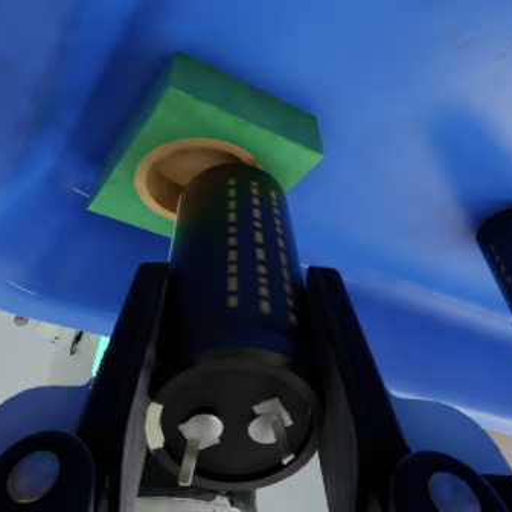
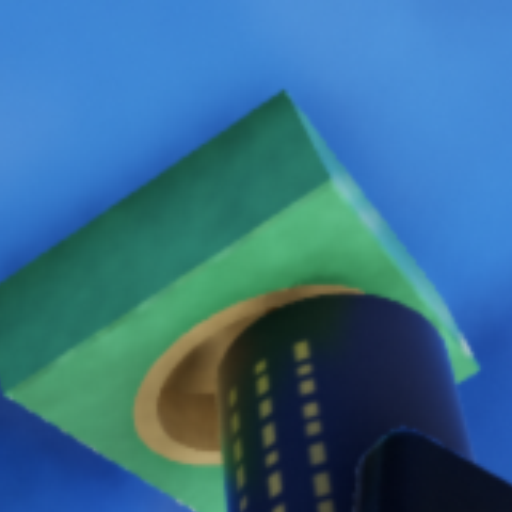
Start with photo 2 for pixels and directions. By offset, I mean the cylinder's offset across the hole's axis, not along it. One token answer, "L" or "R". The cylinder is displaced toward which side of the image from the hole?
R

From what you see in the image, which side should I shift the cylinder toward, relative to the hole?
The left

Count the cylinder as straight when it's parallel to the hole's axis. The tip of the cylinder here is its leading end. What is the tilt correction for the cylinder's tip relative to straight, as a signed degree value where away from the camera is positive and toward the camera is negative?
-13°

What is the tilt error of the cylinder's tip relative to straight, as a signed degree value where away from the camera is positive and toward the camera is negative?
+13°

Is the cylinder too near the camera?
Yes

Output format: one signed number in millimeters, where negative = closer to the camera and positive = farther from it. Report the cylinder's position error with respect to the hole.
-5

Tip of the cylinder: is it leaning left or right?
Right.

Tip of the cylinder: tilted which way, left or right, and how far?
12° to the right
